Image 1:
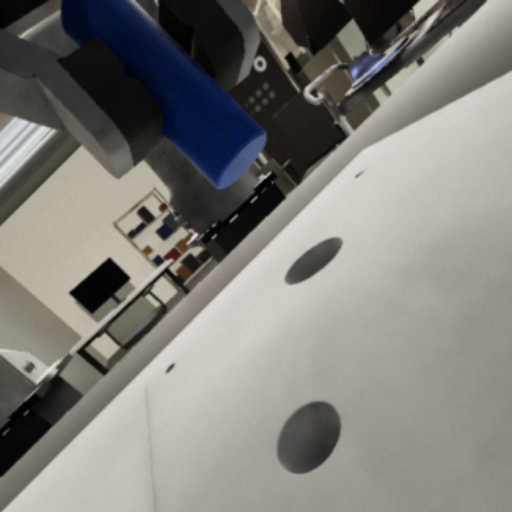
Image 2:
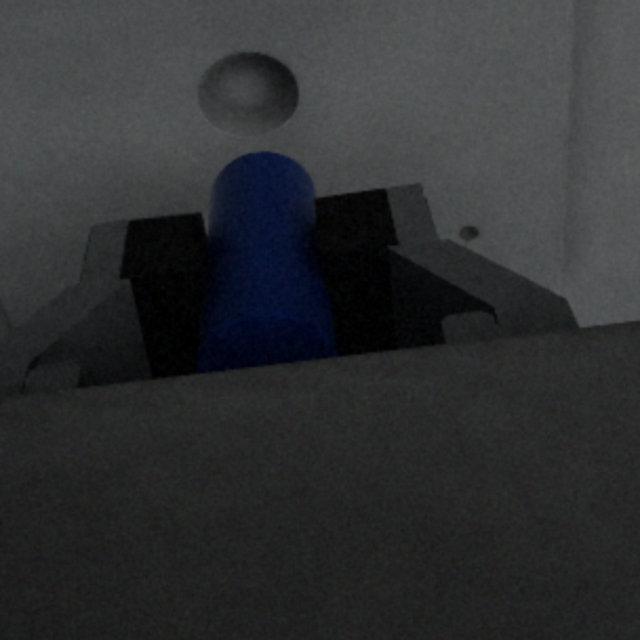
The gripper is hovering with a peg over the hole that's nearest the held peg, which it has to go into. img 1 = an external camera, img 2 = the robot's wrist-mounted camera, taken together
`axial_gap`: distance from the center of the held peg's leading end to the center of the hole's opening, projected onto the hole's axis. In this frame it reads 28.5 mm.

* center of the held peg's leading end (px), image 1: [242, 163]
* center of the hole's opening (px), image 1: [312, 260]
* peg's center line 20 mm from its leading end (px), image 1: [180, 101]
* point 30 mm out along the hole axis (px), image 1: [232, 163]
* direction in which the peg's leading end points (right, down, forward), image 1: [0.70, 0.71, 0.00]
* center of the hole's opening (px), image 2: [248, 96]
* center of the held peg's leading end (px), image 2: [263, 199]
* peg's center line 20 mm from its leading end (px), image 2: [265, 259]
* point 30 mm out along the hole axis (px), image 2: [252, 204]
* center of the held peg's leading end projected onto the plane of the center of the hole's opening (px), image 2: [258, 97]
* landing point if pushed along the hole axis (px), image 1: [317, 255]

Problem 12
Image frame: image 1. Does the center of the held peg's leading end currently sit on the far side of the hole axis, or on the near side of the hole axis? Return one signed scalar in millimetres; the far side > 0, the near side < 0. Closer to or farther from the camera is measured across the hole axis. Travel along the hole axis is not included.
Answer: 0

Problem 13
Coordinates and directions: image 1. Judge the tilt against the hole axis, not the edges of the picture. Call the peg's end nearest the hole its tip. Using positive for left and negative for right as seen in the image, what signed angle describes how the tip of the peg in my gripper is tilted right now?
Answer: -6°

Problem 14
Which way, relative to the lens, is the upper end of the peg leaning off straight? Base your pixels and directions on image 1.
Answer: Away from the lens

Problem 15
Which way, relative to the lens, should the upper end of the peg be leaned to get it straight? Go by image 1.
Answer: Toward the lens
